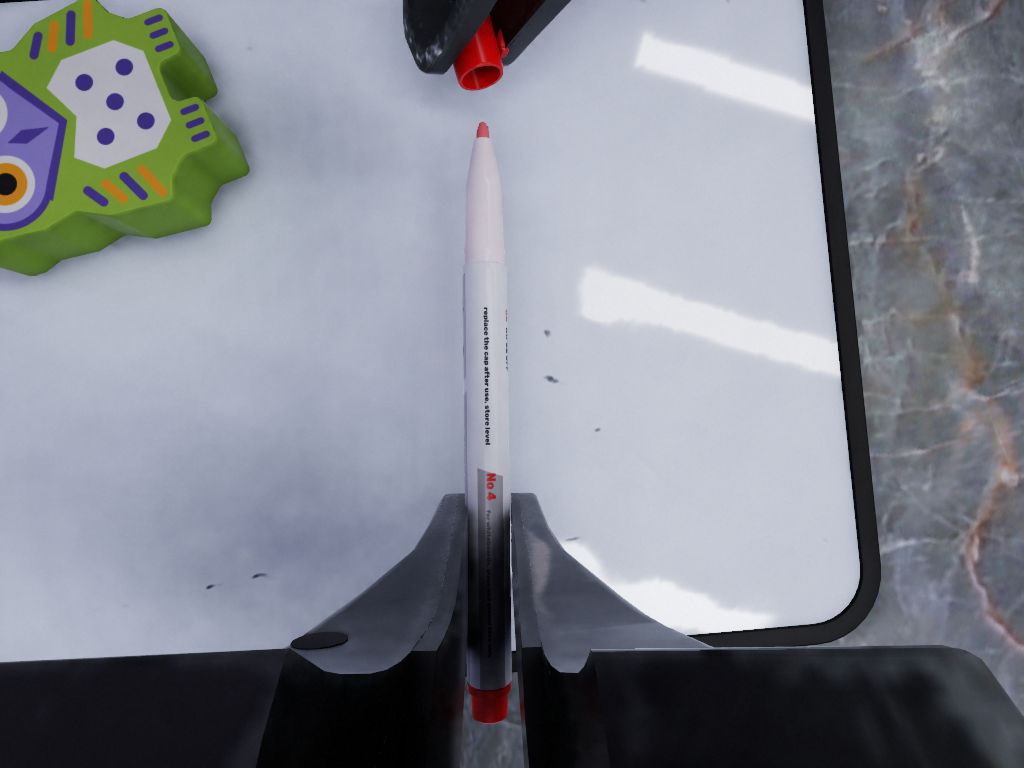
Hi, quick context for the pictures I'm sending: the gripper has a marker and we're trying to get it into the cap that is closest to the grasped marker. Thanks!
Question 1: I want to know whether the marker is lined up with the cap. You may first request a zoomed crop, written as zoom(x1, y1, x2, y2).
zoom(360, 50, 570, 260)
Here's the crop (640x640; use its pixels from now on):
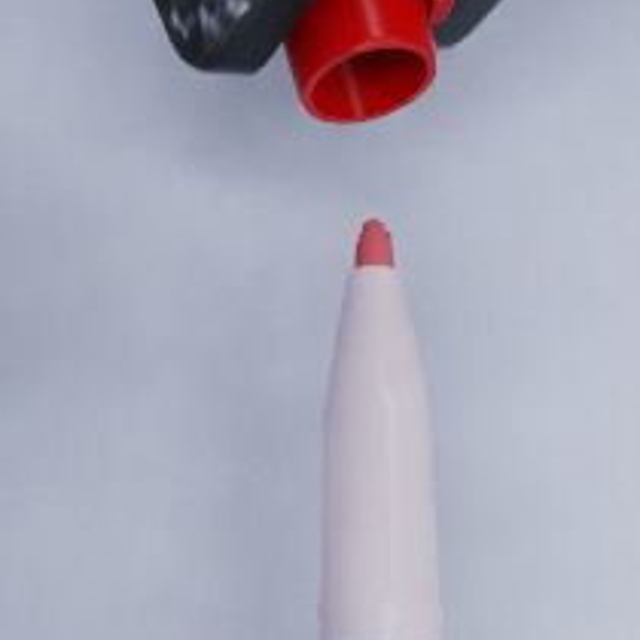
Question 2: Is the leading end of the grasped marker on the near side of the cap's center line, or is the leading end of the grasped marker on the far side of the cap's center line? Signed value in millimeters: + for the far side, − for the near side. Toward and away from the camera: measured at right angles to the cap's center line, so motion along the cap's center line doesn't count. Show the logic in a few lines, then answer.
Leading end at (374,220), cap at (369,84)
Gap along the axis ≈ 8.6 mm
Pushed straight in, it lands at (344,109)
Its miss has a component of 16.7 px to the far side
Scale that way ≈ 7.01 px/mm
Offset = 16.7 / 7.01 = 2.4 mm
Final answer: 2.4
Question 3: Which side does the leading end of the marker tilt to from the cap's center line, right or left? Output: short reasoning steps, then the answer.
Leading end at (374,220)
20 mm back along its center line: (377,488)
If it were straight, that would be at (444,478)
The difference has a component of 67.1 px left
At about 13.48 px/mm, that's 67.1 / 13.48 = 5.0 mm
Its rear end leans asin(5.0 / 20) = 14° that way, so its leading end points right
Final answer: right
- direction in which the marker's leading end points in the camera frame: [-0.01, -1.00, 0.01]
